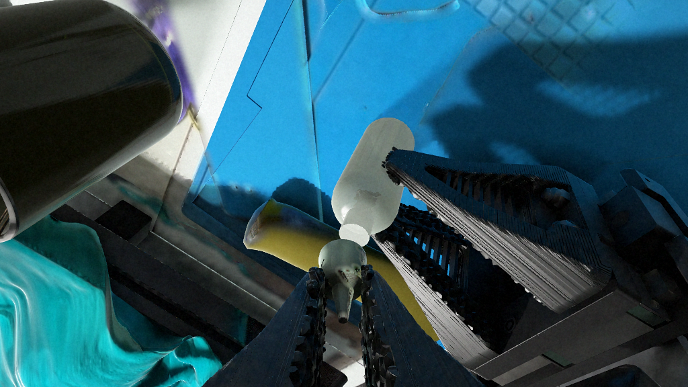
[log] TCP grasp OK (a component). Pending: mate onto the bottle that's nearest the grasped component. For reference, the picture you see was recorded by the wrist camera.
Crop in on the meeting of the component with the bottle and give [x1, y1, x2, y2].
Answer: [230, 170, 410, 350]
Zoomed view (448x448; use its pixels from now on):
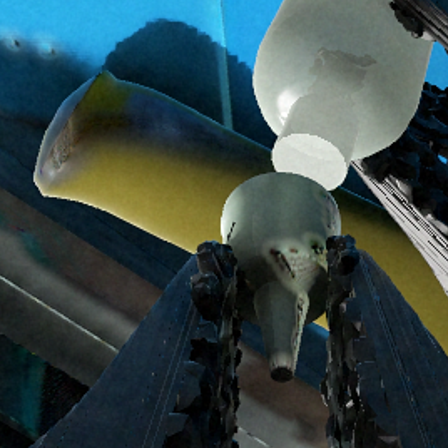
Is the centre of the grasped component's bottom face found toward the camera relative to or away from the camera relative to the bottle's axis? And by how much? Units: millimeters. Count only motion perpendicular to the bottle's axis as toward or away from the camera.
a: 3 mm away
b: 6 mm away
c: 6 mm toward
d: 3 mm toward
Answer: d
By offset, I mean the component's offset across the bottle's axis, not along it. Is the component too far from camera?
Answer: No
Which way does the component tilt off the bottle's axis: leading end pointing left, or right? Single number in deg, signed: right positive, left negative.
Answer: -13
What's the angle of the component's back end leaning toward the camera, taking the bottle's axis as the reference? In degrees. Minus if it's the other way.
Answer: 11
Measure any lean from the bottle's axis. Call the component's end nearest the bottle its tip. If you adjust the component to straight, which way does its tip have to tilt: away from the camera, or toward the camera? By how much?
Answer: Toward the camera, 11 degrees
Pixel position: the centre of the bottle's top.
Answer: (308, 163)
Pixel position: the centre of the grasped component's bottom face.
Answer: (281, 219)
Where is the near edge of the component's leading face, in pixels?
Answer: (295, 172)
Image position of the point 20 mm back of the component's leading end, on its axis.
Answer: (280, 344)
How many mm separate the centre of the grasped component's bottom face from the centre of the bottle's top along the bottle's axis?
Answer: 14 mm
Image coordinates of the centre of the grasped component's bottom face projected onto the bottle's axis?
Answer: (281, 237)
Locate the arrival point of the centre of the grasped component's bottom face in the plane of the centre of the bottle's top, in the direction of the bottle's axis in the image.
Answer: (309, 146)
